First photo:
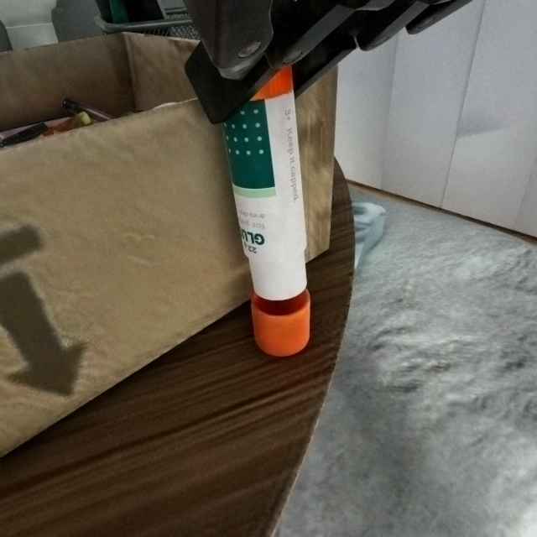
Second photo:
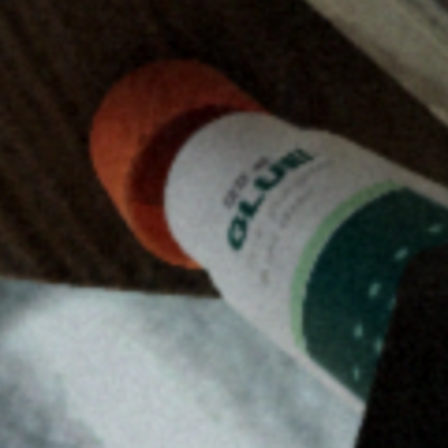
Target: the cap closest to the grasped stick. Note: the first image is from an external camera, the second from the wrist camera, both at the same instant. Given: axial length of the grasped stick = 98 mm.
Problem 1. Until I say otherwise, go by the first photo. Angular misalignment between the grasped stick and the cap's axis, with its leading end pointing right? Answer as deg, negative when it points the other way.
4
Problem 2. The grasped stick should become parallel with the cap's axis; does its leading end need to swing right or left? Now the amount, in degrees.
left, 4 degrees
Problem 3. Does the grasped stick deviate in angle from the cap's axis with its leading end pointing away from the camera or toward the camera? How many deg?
toward, 5 degrees
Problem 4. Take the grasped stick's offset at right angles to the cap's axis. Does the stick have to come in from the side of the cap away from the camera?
Yes
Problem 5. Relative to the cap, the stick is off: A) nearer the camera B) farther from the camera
B
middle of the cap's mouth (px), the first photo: (280, 297)
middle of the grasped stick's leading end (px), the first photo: (280, 284)
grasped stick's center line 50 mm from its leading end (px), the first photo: (266, 176)
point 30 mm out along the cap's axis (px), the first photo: (277, 239)
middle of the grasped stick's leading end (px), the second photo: (242, 191)
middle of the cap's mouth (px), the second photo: (212, 183)
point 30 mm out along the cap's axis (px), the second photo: (279, 258)
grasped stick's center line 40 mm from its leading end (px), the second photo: (367, 272)
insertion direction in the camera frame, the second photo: [-0.41, -0.23, 0.88]
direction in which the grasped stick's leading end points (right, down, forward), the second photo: [-0.48, -0.15, 0.87]
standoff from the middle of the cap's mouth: 5 mm
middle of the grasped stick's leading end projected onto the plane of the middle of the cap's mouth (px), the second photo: (233, 181)
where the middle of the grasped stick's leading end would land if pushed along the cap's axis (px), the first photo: (280, 292)
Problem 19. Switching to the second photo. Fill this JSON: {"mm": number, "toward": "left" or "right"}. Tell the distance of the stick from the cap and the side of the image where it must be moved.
{"mm": 3, "toward": "left"}
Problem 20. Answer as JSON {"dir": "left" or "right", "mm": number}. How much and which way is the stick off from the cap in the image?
{"dir": "right", "mm": 3}
